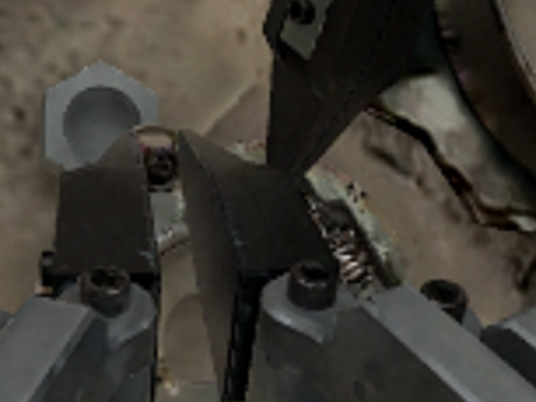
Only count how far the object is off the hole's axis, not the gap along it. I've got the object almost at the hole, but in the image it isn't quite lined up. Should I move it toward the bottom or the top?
top

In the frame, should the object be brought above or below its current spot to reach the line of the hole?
Above

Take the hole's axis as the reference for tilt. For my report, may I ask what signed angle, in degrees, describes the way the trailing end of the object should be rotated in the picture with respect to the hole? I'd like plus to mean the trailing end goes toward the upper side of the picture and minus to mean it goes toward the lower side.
+24°

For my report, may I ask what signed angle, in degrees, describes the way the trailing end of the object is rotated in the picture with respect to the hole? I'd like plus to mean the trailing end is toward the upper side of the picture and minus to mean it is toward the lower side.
-24°

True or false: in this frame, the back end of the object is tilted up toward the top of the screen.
False

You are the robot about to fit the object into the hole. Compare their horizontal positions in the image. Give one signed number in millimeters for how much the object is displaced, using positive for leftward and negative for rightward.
-6.6 mm

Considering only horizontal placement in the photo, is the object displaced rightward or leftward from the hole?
It's displaced rightward.

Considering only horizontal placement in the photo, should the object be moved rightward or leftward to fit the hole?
It should be moved leftward.
